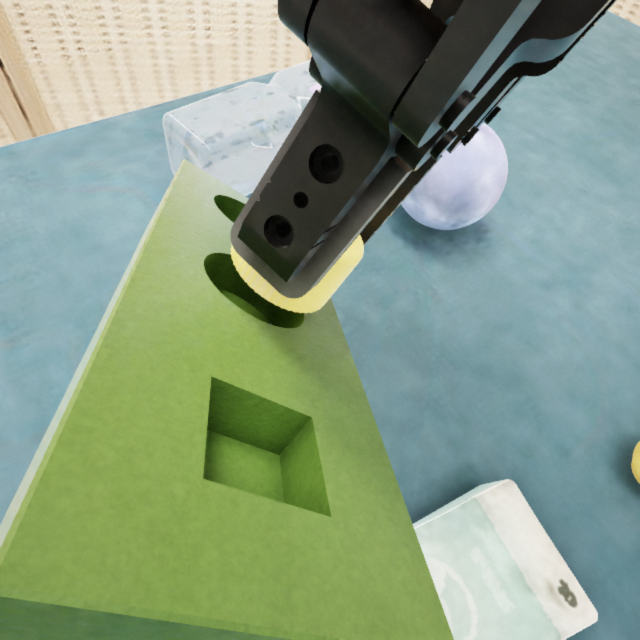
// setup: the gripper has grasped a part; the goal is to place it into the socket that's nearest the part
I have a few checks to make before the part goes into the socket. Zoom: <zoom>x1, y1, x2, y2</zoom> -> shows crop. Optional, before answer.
<zoom>140, 170, 340, 370</zoom>
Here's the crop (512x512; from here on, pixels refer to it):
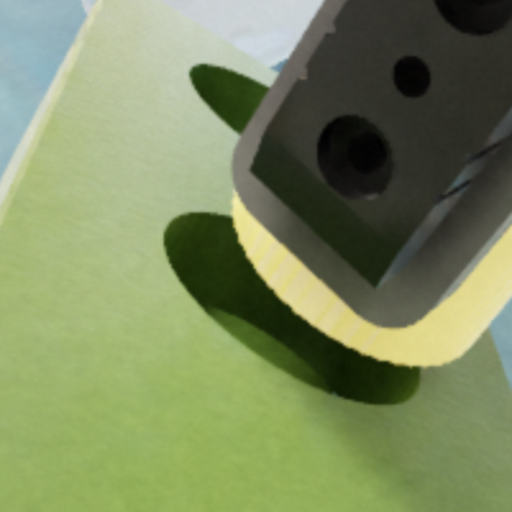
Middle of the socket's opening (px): (298, 304)
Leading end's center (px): (359, 261)
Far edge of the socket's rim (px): (328, 263)
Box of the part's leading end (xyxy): [230, 164, 475, 369]
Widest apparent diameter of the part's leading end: 284 px
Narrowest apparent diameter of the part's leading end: 147 px
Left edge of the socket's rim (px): (172, 218)
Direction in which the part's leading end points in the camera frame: [-0.55, 0.63, 0.55]
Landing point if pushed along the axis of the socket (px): (328, 305)

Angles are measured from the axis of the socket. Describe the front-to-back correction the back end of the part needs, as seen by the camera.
Leaning away from the camera

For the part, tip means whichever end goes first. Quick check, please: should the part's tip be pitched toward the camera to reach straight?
Yes

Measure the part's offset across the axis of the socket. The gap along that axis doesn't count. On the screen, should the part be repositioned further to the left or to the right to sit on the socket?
It should be repositioned further to the left.

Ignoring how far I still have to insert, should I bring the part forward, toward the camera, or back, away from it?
I should bring it forward.

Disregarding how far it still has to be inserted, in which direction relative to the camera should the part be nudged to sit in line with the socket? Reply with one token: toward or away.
toward
